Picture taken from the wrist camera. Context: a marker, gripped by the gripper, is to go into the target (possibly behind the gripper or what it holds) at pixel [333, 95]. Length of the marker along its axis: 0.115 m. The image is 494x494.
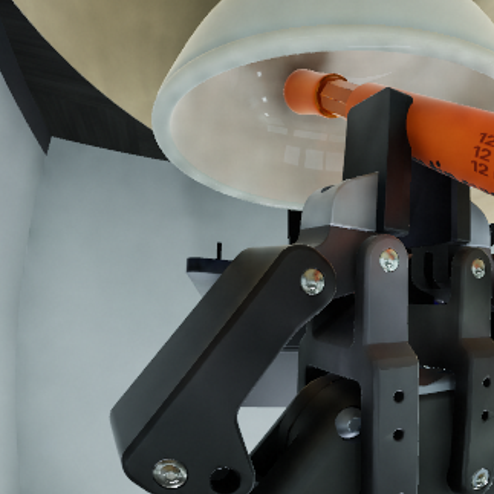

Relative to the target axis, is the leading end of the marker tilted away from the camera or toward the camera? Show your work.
Leading end at [336, 96]
50 mm back along its center line: [407, 123]
If it were straight, that would be at [423, 108]
The difference has a component of 12.9 px toward the camera
At about 2.57 px/mm, that's 12.9 / 2.57 = 5.0 mm
Its back end leans asin(5.0 / 50) = 6° that way, so its leading end points away from the camera
Answer: away
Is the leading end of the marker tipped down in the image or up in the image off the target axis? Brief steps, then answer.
Leading end at [336, 96]
50 mm back along its center line: [407, 123]
If it were straight, that would be at [423, 108]
The difference has a component of 16.5 px down in the image
At about 3.42 px/mm, that's 16.5 / 3.42 = 4.8 mm
Its back end leans asin(4.8 / 50) = 6° that way, so its leading end points up in the image
Answer: up
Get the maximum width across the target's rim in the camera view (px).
38
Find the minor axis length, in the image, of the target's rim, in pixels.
33
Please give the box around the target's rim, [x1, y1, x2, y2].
[316, 76, 349, 114]
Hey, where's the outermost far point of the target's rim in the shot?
[349, 98]
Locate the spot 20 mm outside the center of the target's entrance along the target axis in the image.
[362, 99]
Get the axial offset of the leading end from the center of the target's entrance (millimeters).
1.8
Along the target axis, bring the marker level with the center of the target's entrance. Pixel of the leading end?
[333, 96]
